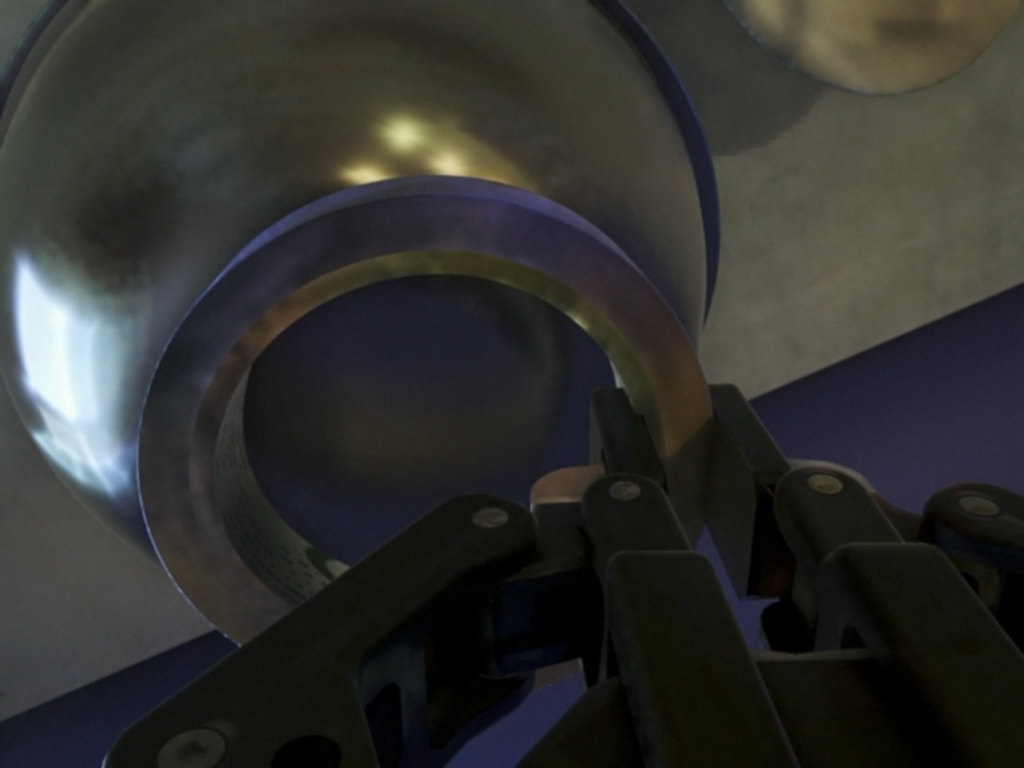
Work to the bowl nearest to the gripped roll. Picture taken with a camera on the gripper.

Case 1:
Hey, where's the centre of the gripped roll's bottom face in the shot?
[433, 427]
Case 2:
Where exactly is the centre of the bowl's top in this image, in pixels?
[355, 458]
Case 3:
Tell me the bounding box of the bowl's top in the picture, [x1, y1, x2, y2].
[132, 266, 564, 606]
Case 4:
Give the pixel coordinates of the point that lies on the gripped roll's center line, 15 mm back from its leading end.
[429, 461]
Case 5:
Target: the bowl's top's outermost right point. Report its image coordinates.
[565, 456]
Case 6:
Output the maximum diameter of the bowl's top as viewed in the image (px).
434
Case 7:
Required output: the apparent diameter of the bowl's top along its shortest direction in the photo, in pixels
337
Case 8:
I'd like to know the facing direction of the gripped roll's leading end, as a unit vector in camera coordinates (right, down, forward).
[-0.03, -0.36, 0.93]
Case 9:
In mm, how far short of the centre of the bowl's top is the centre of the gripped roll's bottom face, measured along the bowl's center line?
11 mm
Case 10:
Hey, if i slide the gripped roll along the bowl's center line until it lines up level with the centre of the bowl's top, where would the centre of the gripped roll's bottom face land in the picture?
[431, 394]
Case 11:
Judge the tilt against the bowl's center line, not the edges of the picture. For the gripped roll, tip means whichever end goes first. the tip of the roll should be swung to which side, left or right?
left
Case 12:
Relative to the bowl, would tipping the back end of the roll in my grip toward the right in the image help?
Yes
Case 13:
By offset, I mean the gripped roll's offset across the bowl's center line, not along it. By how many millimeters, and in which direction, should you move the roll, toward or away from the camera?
16 mm away from the camera
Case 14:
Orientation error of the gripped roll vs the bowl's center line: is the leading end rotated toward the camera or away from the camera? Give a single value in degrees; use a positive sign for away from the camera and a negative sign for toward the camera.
13
